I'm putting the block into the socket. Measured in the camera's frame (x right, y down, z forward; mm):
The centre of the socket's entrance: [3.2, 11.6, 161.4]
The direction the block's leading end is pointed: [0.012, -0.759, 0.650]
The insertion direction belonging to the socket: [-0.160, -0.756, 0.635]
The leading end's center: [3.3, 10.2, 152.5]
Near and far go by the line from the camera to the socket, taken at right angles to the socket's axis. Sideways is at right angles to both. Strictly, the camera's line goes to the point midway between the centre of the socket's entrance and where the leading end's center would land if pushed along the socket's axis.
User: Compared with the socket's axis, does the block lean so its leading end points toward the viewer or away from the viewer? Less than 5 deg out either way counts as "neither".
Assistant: neither

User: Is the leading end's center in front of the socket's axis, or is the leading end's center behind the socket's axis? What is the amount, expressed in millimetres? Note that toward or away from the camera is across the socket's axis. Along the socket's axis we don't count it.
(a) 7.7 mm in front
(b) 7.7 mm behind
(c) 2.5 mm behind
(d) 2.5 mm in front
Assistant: a

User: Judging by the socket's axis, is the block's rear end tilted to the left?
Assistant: Yes
